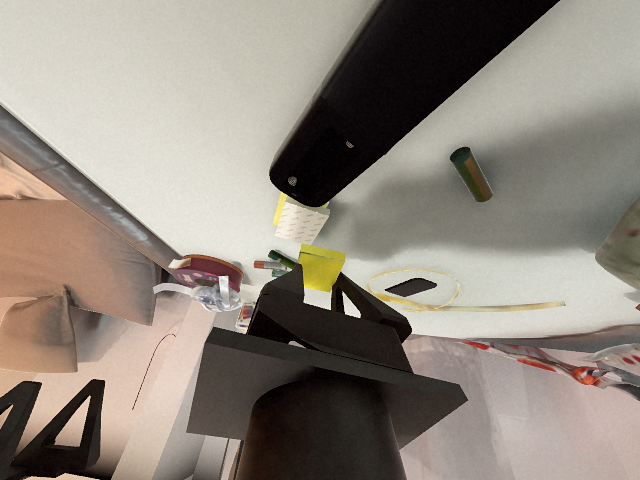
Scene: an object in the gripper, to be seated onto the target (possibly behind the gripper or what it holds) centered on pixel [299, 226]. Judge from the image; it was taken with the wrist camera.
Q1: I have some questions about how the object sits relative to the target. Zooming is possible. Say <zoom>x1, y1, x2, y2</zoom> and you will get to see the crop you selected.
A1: <zoom>240, 190, 410, 360</zoom>
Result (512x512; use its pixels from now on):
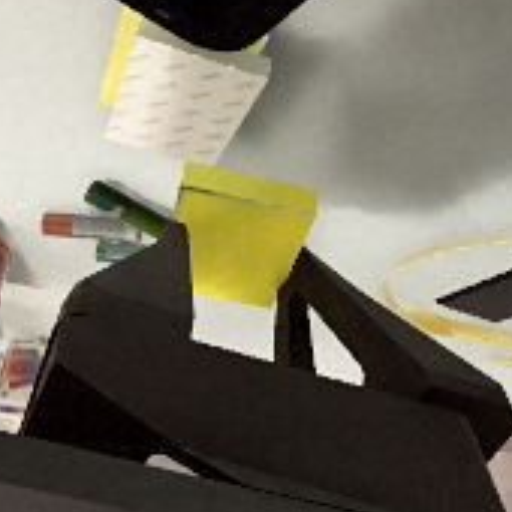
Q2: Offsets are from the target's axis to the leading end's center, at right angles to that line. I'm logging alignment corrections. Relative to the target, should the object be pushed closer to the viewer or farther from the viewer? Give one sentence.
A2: It should be pushed closer to the viewer.
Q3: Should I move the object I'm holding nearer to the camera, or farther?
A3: I should move it nearer.
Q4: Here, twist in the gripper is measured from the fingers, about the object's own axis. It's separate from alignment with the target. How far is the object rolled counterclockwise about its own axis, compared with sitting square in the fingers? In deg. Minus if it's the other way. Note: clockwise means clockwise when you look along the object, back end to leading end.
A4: +9
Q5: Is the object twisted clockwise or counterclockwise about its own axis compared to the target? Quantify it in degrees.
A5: Counterclockwise, 9°
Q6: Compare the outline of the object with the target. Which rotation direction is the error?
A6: Counterclockwise
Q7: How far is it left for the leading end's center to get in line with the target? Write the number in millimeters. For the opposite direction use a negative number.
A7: +21.3
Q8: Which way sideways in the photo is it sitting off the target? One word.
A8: right
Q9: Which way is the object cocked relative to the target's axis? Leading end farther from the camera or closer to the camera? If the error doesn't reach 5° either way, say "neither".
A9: Farther
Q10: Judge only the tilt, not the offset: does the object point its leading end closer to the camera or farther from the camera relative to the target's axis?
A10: Farther
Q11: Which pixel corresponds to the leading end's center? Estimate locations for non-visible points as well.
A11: (233,229)
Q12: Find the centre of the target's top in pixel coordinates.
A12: (179,111)
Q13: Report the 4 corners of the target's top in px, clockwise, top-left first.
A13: (135,34), (268,77), (211,169), (105,139)
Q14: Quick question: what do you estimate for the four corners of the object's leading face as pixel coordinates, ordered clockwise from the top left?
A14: (185,160), (318,189), (273,286), (163,263)
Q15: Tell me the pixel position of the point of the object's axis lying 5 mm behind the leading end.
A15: (232,243)
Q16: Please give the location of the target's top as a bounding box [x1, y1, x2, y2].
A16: [105, 34, 268, 169]
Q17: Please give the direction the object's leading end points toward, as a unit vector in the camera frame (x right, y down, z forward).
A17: [0.10, -0.69, 0.71]
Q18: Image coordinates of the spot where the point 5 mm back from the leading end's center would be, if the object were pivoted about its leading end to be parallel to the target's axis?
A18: (231,245)
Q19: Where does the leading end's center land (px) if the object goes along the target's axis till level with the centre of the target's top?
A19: (243,153)
